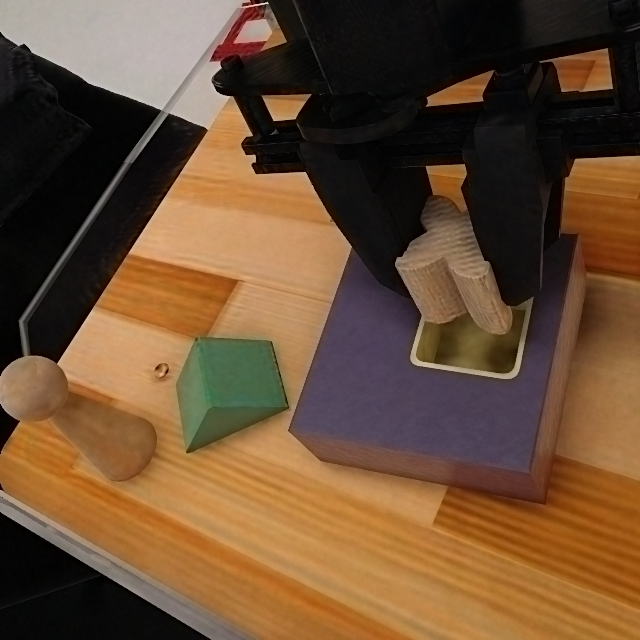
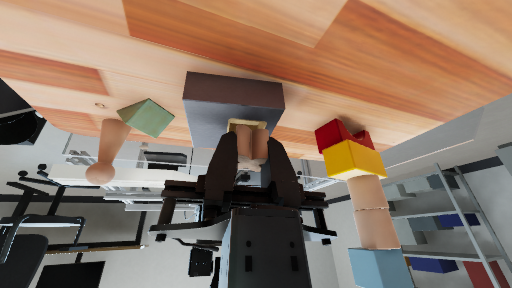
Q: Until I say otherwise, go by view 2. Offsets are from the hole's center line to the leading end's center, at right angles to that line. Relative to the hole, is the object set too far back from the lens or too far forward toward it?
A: Too far forward toward the lens, 5.2 mm.
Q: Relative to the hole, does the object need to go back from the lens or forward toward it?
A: Back from the lens, 5.2 mm.
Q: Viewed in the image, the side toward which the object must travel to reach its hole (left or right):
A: Left
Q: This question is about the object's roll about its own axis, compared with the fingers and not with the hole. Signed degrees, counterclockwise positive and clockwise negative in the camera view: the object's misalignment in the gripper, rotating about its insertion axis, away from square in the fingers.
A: -3°
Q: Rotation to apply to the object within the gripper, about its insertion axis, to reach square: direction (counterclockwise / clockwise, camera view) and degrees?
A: counterclockwise, 3°
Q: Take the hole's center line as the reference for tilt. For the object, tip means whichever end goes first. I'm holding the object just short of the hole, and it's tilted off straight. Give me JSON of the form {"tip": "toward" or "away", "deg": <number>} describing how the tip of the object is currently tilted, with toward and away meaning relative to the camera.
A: {"tip": "away", "deg": 4}
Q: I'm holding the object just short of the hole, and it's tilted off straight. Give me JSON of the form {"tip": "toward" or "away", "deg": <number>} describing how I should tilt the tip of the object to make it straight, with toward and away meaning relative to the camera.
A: {"tip": "toward", "deg": 4}
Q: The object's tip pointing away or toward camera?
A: away
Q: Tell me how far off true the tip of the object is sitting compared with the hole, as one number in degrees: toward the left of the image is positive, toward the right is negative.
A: -2°
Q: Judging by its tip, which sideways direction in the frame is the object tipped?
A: Right
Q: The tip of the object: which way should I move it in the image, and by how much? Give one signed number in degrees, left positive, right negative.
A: 2°
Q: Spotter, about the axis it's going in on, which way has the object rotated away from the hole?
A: Clockwise
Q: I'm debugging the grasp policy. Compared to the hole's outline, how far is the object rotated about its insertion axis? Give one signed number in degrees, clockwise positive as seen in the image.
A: 5°
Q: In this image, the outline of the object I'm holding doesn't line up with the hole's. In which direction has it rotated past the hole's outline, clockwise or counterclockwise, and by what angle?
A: Clockwise, 5°.
